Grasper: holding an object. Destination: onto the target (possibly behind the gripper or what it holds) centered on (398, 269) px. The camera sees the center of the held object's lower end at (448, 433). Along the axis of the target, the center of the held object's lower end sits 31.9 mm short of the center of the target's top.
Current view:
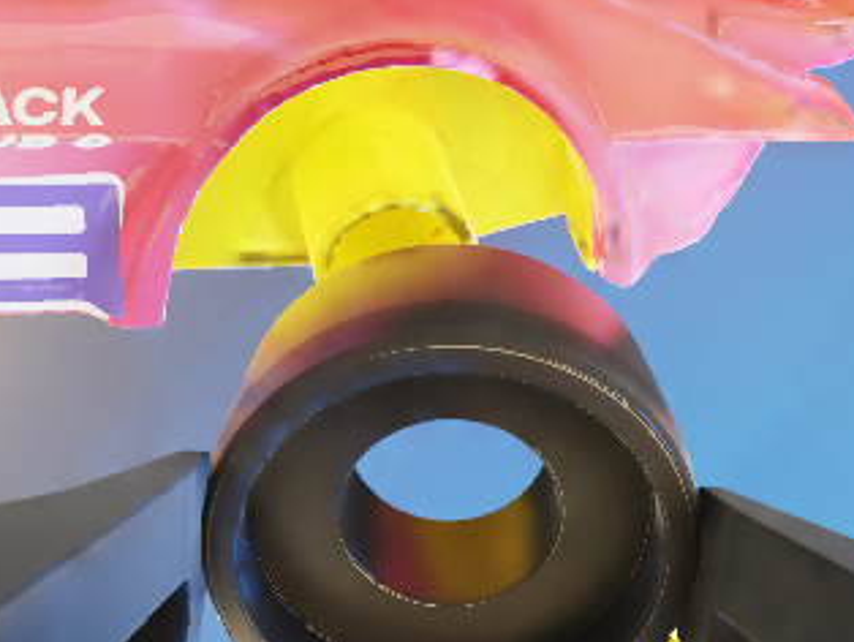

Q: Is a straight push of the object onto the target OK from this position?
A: No. Tilt the object's tail end 8° right and 10° away from the camera, pivoting on its leading end. Then guide it straight on.
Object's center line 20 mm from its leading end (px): (450, 543)
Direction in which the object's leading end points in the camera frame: [-0.01, -0.51, 0.86]
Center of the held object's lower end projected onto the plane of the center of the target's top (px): (398, 269)
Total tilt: 13°
